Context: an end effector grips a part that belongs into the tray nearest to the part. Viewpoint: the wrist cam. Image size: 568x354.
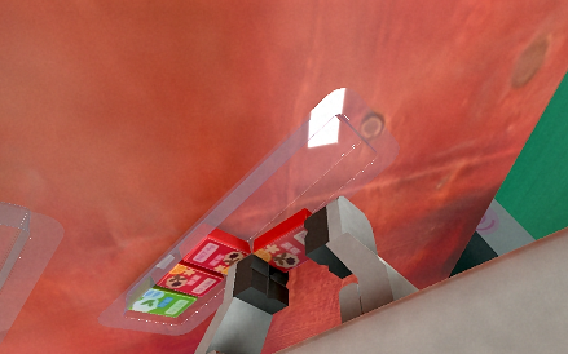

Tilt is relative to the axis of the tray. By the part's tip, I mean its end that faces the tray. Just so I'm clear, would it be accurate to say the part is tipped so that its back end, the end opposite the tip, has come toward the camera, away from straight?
Yes
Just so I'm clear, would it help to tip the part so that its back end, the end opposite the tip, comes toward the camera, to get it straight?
No
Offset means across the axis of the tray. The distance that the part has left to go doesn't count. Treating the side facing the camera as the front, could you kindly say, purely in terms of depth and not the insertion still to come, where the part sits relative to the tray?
In front of it
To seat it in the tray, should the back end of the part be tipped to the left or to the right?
right
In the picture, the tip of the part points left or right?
right
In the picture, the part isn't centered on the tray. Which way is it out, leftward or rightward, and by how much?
Rightward, 18.4 mm
